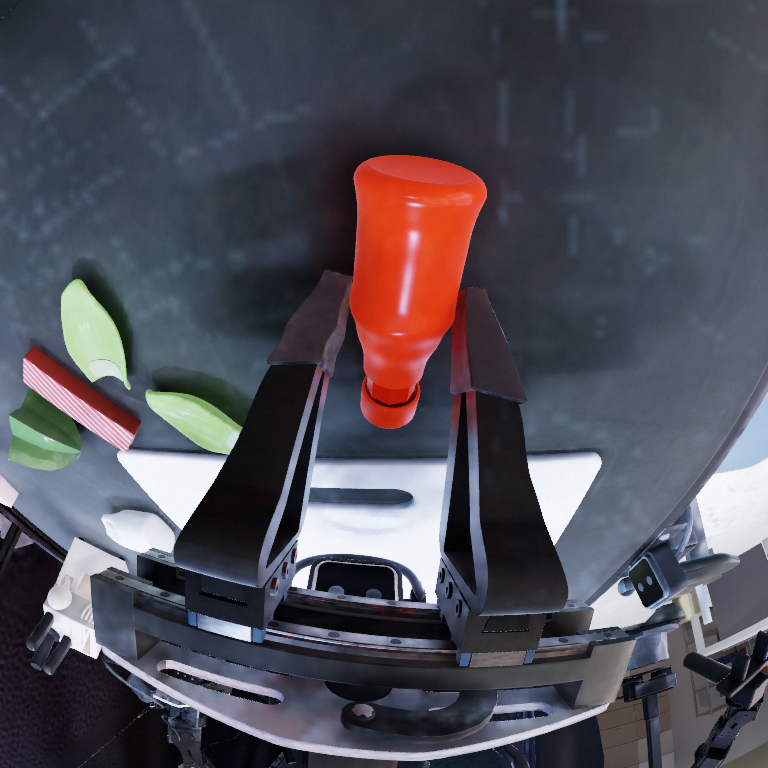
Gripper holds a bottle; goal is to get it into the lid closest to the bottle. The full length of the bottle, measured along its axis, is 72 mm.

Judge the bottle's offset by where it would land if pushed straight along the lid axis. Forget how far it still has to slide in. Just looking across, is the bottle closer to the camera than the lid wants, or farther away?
closer

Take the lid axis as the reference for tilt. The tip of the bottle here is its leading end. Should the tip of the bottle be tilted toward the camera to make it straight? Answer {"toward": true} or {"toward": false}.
{"toward": false}

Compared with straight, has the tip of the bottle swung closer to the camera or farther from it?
closer

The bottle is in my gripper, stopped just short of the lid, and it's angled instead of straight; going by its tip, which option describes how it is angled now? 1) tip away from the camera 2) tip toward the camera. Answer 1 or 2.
2
